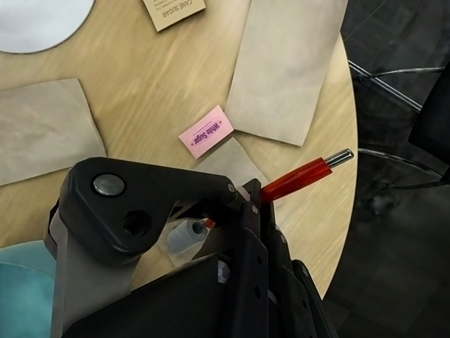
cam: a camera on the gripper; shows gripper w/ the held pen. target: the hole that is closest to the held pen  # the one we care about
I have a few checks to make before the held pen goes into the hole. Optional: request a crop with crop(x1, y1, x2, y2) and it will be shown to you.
crop(150, 170, 250, 270)
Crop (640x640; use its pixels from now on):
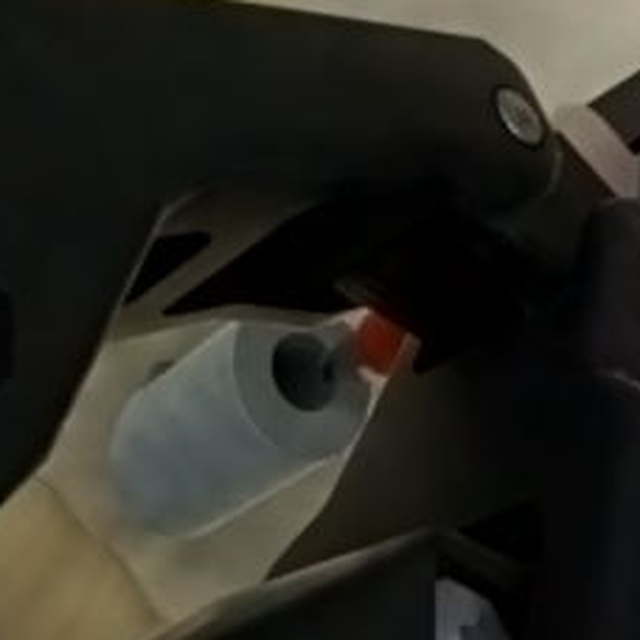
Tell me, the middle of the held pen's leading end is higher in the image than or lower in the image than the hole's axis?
Lower
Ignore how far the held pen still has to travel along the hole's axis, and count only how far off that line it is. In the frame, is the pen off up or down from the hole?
down
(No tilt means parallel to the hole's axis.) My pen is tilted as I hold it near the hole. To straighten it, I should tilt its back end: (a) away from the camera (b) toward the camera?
a
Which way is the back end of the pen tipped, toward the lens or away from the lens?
Toward the lens
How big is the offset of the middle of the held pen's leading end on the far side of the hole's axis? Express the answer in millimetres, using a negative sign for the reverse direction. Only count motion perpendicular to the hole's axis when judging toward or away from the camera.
0.0
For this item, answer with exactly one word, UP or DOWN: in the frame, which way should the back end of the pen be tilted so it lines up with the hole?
UP
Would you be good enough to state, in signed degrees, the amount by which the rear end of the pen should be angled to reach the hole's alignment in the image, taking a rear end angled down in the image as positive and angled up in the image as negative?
-4°
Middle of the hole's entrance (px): (305, 370)
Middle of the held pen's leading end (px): (326, 372)
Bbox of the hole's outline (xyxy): [271, 331, 337, 411]
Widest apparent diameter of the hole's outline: 82 px
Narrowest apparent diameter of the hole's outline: 63 px
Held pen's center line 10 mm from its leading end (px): (363, 353)
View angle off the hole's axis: 41°
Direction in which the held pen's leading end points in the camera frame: [-0.68, 0.51, 0.52]
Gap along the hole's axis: 4.1 mm
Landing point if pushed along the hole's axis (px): (311, 381)
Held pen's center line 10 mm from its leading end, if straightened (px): (363, 347)
